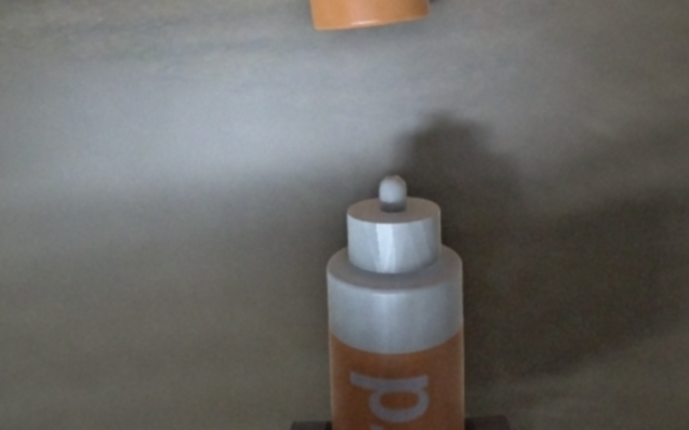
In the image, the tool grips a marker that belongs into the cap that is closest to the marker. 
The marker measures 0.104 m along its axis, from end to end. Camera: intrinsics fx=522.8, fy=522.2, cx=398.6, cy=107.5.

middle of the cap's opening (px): (372, 21)
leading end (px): (392, 175)
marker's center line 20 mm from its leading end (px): (396, 317)
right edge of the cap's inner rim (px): (421, 15)
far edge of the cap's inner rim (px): (372, 18)
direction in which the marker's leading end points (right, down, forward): [-0.02, -0.99, -0.10]
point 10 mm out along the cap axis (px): (381, 90)
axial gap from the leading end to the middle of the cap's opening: 20.0 mm
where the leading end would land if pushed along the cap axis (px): (373, 26)
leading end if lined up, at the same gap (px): (389, 155)

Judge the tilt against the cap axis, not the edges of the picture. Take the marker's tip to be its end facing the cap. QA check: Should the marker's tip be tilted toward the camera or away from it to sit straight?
The tip should be tilted 7.6° toward the camera.

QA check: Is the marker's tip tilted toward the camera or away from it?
The tip is tilted 7.6° away from the camera.

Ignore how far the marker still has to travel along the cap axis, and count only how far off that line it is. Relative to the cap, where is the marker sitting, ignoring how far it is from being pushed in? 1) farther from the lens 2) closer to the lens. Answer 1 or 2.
2

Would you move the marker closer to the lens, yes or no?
No

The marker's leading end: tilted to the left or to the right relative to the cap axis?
right

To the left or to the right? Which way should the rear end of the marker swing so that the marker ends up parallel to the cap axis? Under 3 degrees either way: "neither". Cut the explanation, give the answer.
right

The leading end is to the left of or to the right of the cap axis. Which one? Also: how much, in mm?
0.1 mm right
